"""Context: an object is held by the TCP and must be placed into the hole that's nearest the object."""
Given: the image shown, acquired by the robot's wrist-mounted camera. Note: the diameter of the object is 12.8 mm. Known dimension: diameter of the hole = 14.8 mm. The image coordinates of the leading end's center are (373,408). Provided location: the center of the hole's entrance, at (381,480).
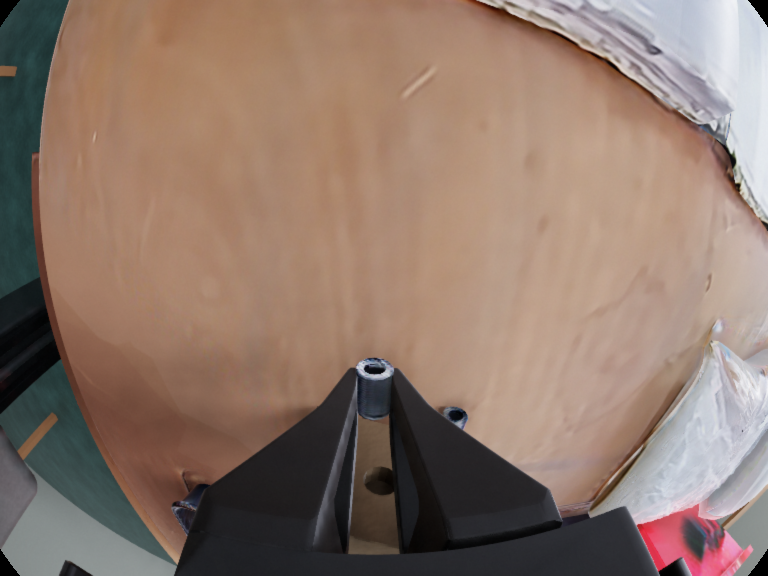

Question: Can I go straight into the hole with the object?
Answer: Not yet. Swing the object's rear end 6.3° right, pivoting on its leading end. Move the object 8.6 mm right and 8.2 mm toward the camera. Then push it straight in.
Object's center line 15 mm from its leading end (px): (374,376)
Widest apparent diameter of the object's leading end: 35 px
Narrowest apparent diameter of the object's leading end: 23 px
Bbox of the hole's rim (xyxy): [363, 466, 399, 495]
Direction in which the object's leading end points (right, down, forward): [-0.03, 0.93, 0.36]
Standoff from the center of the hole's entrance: 32.1 mm
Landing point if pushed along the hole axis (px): (364,461)
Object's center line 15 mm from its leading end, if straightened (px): (379,376)
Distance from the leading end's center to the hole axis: 11.9 mm
